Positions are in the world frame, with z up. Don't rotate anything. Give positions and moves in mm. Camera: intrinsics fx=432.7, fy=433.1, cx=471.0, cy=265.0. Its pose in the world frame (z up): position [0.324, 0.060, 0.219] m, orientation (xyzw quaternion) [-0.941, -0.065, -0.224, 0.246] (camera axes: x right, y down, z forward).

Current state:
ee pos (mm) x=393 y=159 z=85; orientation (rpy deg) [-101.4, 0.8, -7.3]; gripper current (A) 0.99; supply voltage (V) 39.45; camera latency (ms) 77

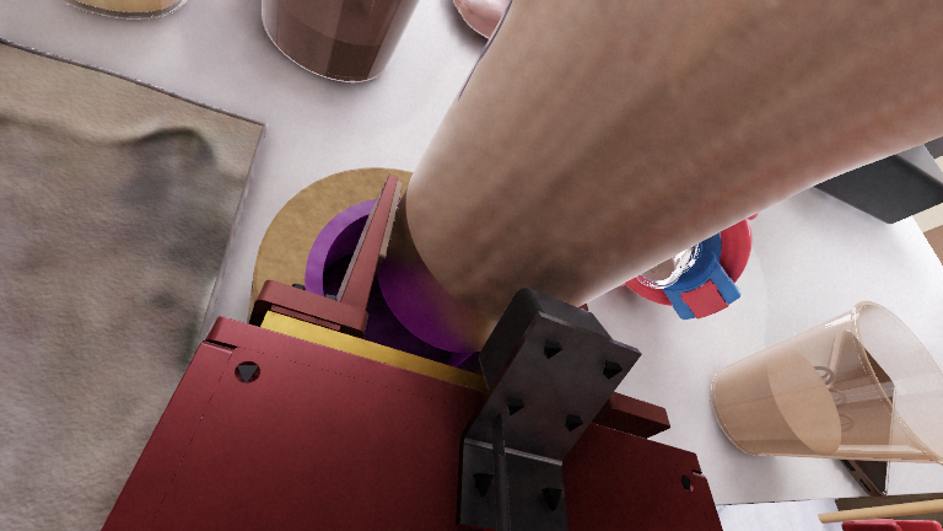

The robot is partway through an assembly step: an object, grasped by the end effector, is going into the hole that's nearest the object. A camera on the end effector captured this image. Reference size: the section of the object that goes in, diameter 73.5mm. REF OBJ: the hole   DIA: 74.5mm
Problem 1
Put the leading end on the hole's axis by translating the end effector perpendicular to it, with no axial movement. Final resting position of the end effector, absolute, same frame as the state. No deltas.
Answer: x=376 y=151 z=85
